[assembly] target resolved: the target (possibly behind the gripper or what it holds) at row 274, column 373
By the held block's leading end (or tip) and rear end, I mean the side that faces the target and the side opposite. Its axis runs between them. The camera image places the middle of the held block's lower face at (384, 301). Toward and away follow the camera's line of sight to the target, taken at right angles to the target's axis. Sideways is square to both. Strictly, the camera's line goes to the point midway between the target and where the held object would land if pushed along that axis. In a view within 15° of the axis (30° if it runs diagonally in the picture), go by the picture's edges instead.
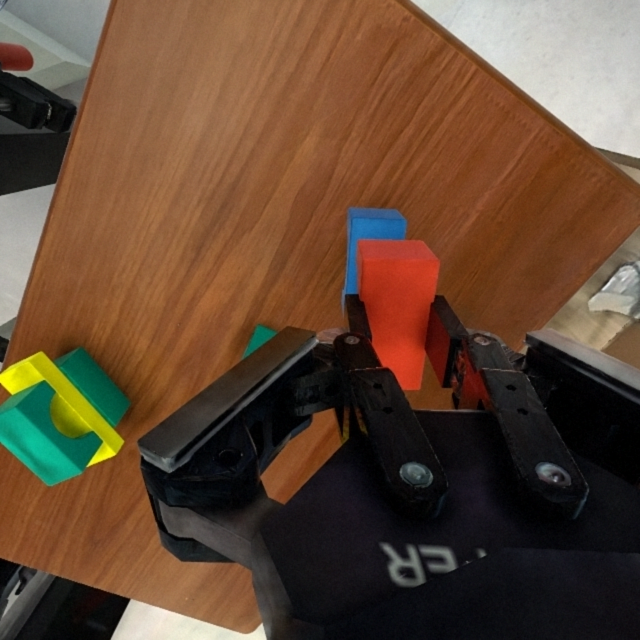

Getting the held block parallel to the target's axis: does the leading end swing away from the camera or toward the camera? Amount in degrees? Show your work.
If it were straight, the held block would be seen about 25° from end-on
It's seen about 25° from end-on
Its rear end leans 25 - 25 = 0°
Answer: 0°

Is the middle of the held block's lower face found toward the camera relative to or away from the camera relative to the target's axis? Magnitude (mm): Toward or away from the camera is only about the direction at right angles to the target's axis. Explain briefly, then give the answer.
Leading end at (384, 301), target at (373, 274)
Gap along the axis ≈ 31.0 mm
Pushed straight on, it lands at (375, 278)
Its miss has a component of 4.4 px away from the camera
Scale that way ≈ 1.72 px/mm
Offset = 4.4 / 1.72 = 2.6 mm
Answer: away, 2.6 mm

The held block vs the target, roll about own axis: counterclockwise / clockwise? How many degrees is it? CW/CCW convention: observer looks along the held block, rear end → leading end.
counterclockwise, 1°

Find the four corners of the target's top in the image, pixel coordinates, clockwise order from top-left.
(351, 217), (408, 219), (393, 325), (343, 323)

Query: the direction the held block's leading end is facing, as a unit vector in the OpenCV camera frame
[0.01, -0.44, 0.90]

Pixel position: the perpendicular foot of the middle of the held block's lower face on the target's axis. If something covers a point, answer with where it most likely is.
(382, 297)

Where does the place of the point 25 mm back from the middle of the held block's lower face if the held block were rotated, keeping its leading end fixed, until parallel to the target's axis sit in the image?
(392, 325)

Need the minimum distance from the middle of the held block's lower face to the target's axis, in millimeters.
2.6 mm

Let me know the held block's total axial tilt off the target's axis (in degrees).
1°
